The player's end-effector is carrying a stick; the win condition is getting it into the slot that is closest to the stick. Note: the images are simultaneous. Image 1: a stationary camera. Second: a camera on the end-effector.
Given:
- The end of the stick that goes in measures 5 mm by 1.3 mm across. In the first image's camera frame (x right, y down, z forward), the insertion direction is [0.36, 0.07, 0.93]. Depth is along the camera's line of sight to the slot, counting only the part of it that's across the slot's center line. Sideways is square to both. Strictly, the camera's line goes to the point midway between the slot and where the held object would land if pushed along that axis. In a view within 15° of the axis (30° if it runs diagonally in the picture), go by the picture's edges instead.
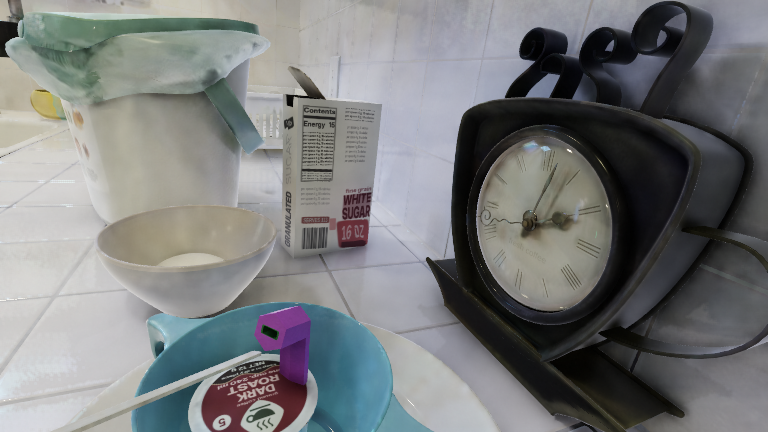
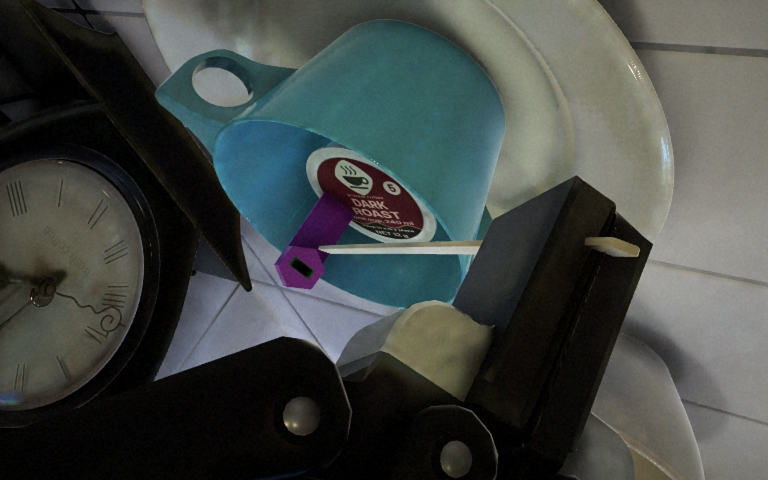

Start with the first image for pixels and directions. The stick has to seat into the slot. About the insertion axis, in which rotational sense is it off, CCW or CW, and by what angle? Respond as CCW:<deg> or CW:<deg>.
CCW:19
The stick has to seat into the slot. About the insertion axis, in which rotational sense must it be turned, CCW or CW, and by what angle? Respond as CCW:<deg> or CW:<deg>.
CW:19
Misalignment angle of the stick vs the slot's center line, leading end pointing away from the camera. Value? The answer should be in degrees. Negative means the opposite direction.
-5
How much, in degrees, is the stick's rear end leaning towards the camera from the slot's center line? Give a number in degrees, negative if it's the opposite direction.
-5
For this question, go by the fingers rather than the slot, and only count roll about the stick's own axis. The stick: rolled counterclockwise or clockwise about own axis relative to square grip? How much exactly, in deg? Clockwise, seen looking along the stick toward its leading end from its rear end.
counterclockwise, 16°
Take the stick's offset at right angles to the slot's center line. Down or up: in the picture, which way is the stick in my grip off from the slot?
down
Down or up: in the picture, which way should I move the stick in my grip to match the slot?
up
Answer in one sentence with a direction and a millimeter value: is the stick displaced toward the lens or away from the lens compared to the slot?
It is displaced 8 mm away from the lens.
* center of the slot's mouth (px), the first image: (269,332)
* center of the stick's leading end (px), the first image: (257,352)
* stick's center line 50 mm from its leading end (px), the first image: (108,413)
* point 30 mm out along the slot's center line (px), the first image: (203,356)
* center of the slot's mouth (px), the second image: (301,267)
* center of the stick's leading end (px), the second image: (325,249)
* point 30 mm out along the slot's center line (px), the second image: (313,269)
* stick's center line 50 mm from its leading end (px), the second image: (365,249)
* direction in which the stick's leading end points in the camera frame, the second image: [-0.28, 0.01, 0.96]
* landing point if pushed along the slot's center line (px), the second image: (325,249)
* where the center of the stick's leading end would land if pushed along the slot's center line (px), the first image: (258,352)
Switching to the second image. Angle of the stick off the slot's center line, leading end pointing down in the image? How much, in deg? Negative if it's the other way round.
0
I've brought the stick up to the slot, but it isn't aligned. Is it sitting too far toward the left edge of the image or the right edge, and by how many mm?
The right edge, 7 mm
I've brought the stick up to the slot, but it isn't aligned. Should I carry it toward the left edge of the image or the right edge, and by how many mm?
The left edge, 7 mm
